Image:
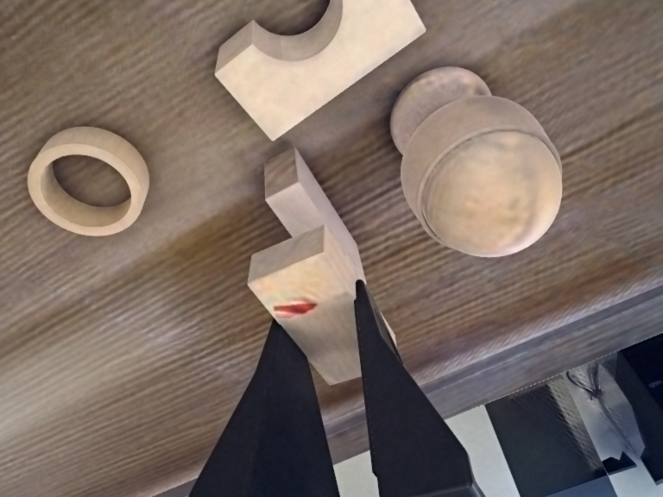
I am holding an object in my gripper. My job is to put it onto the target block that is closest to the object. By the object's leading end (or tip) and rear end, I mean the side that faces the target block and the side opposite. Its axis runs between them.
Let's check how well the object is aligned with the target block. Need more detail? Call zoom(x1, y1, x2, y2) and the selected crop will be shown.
zoom(170, 110, 450, 390)
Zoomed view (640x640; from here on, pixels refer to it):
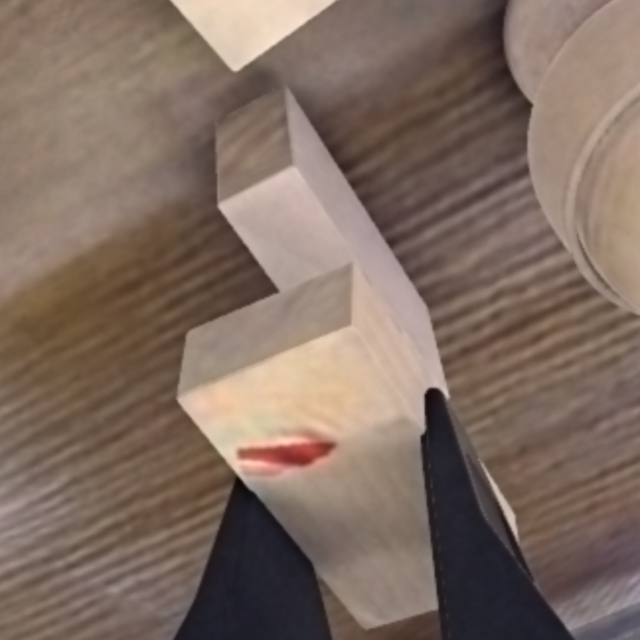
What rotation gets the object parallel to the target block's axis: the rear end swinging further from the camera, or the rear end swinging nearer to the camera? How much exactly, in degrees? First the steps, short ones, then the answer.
Leading end at (359, 427)
10 mm back along its center line: (358, 474)
If it were straight, that would be at (365, 472)
The difference has a component of 1.1 px further from the camera
At about 4.6 px/mm, that's 1.1 / 4.6 = 0.2 mm
Its rear end leans asin(0.2 / 10) = 1° that way, so its leading end points nearer to the camera
So: Nearer, 1 degree
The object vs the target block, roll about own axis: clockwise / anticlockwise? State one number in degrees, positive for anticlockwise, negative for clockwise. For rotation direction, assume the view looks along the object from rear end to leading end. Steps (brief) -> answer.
Across its leading end, its midline runs from (279, 454) to (443, 398)
Matched to the target block, that would run from (279, 455) to (442, 397)
So it's rolled about 1° clockwise
So: -1
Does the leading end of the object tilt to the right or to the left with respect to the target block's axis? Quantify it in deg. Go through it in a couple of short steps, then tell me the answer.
Leading end at (359, 427)
10 mm back along its center line: (358, 474)
If it were straight, that would be at (365, 472)
The difference has a component of 7.2 px to the left
At about 6.57 px/mm, that's 7.2 / 6.57 = 1.1 mm
Its rear end leans asin(1.1 / 10) = 6° that way, so its leading end points to the right
So: Right, 6 degrees
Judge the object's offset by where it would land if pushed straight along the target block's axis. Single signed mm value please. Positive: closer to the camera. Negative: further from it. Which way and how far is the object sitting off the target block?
-1.8
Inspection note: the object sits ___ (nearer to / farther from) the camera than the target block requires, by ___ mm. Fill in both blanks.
Farther from, 1.8 mm
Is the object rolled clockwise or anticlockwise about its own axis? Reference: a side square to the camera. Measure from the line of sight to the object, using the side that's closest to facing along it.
Anticlockwise
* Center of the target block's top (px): (342, 311)
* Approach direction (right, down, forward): [-0.10, -0.61, 0.78]
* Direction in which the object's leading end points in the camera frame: [0.00, -0.64, 0.77]
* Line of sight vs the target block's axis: 38 degrees
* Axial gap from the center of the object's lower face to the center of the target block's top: 28.0 mm
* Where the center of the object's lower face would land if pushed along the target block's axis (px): (344, 318)
